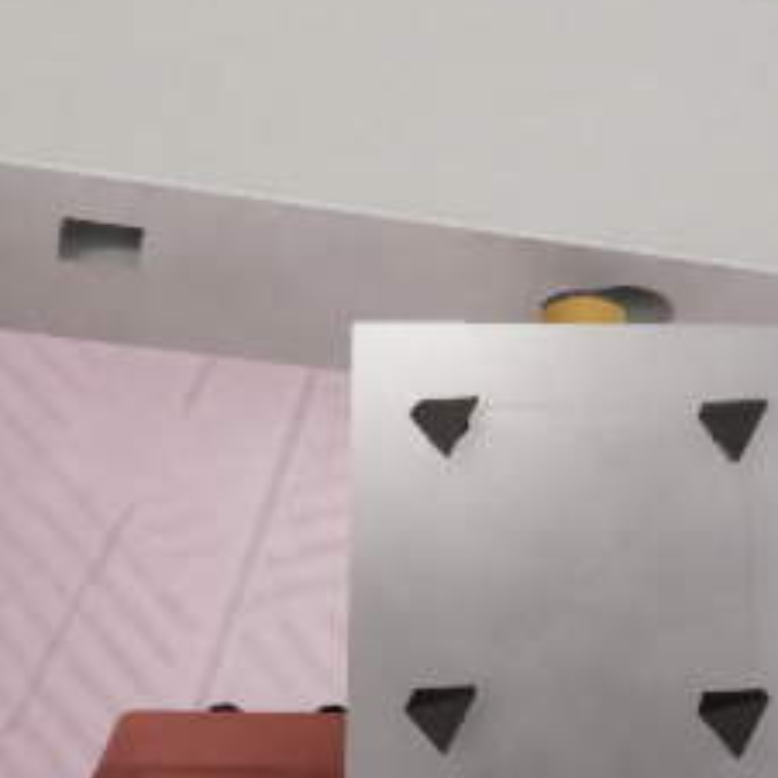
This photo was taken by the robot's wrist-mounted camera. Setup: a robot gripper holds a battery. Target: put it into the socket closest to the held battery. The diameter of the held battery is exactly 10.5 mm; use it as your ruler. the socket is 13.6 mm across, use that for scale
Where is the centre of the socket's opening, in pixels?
(621, 313)
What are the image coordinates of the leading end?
(581, 308)
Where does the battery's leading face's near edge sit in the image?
(580, 287)
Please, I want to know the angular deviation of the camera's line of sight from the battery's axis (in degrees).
62
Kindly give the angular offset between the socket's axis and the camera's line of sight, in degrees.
59
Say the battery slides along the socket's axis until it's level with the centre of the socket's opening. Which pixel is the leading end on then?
(581, 274)
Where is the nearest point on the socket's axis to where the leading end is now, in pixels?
(622, 346)
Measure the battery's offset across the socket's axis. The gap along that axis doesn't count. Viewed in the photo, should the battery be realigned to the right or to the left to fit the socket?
Right
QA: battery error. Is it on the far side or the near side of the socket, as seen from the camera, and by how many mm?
Near side, 10 mm
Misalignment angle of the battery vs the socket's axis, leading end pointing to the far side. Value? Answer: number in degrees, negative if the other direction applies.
-3
